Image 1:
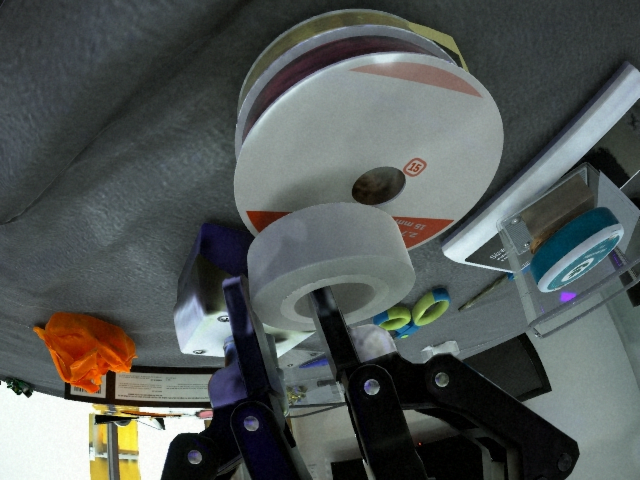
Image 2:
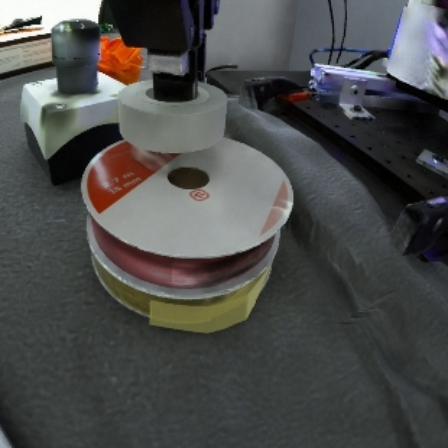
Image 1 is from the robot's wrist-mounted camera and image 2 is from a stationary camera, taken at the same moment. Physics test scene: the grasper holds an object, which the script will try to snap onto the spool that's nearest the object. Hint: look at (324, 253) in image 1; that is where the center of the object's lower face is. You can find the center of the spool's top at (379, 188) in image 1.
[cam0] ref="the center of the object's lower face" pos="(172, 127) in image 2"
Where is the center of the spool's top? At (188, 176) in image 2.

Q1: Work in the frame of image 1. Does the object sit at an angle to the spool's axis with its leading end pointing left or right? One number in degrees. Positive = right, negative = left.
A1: 0
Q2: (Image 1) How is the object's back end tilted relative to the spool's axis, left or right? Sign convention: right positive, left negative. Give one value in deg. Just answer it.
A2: 0
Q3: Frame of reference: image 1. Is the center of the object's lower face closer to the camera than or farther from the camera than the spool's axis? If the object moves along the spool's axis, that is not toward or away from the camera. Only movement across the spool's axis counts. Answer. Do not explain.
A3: farther
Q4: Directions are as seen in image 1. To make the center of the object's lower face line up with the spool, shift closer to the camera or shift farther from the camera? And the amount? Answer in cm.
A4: 1.0 cm closer
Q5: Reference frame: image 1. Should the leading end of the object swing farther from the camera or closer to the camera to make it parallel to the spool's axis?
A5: farther
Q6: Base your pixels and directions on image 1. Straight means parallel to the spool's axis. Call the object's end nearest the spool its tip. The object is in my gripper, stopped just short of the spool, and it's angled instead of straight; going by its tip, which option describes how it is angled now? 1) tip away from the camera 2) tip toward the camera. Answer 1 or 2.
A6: 2
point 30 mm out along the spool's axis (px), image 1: (407, 260)
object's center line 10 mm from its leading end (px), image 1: (330, 277)
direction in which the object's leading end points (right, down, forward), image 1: [-0.17, -0.82, 0.55]
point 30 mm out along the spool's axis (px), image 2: (192, 117)
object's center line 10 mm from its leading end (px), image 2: (172, 110)
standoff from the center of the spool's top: 1.3 cm
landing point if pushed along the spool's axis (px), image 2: (171, 149)
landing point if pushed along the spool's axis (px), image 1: (318, 225)
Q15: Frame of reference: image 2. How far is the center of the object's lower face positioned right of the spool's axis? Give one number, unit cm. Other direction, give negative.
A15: -0.9
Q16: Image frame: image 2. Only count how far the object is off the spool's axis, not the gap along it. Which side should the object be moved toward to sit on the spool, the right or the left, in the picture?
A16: right
